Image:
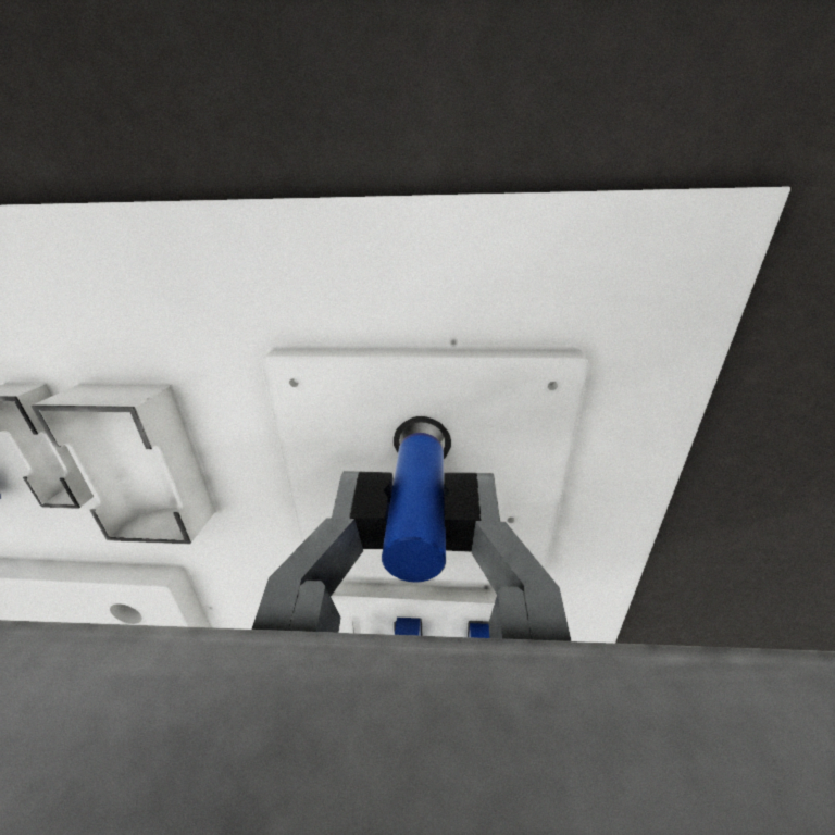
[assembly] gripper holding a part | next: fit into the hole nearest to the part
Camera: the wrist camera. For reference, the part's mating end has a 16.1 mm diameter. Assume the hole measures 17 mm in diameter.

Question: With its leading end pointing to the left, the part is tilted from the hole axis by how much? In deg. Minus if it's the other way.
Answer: 1
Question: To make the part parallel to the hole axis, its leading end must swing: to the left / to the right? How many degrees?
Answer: right, 1°
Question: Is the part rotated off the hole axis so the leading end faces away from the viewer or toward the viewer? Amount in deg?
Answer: 0°
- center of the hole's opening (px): [421, 442]
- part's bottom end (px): [421, 450]
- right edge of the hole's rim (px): [444, 444]
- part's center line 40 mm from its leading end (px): [414, 533]
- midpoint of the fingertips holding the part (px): [418, 480]
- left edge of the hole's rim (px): [399, 439]
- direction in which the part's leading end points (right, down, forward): [0.05, -0.48, 0.88]
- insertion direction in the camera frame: [0.07, -0.47, 0.88]
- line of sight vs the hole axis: 32°
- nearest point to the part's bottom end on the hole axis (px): [420, 451]
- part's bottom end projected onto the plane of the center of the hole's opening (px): [422, 442]
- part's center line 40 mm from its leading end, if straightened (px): [411, 532]
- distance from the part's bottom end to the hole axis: 0.1 mm
